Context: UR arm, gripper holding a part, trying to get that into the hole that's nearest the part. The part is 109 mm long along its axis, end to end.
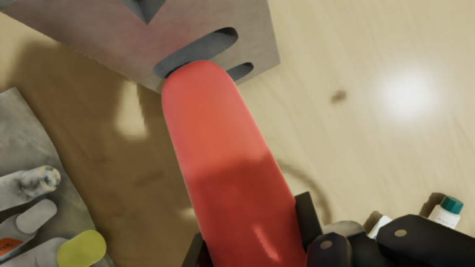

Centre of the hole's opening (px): [195, 54]
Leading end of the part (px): [186, 68]
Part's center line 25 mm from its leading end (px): [206, 116]
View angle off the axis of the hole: 63 degrees
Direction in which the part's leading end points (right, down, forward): [-0.39, -0.90, 0.19]
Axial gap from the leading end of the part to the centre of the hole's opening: 1 mm
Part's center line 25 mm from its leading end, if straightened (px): [207, 116]
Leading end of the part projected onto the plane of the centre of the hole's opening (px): [185, 66]
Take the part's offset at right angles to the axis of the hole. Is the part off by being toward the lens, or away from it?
Away from the lens, 7 mm.
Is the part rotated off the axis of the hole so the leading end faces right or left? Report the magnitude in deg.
Right, 1 degree
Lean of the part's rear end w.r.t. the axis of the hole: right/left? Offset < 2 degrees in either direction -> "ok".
ok
